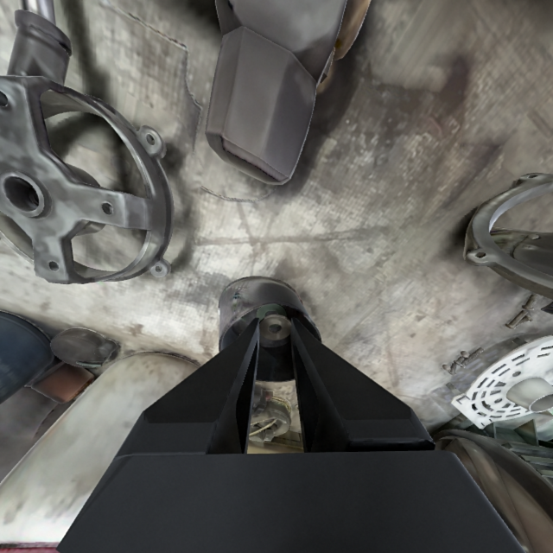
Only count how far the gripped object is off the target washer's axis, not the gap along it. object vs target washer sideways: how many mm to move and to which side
2.3 mm, left
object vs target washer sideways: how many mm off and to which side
2.3 mm, right
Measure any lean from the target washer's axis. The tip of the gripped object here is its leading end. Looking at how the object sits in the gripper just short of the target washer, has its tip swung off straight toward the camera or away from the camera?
Its tip has swung 5° toward the camera.
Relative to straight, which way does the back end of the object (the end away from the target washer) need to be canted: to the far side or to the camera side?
Camera side
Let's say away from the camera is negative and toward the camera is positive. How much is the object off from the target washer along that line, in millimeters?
+9.6 mm
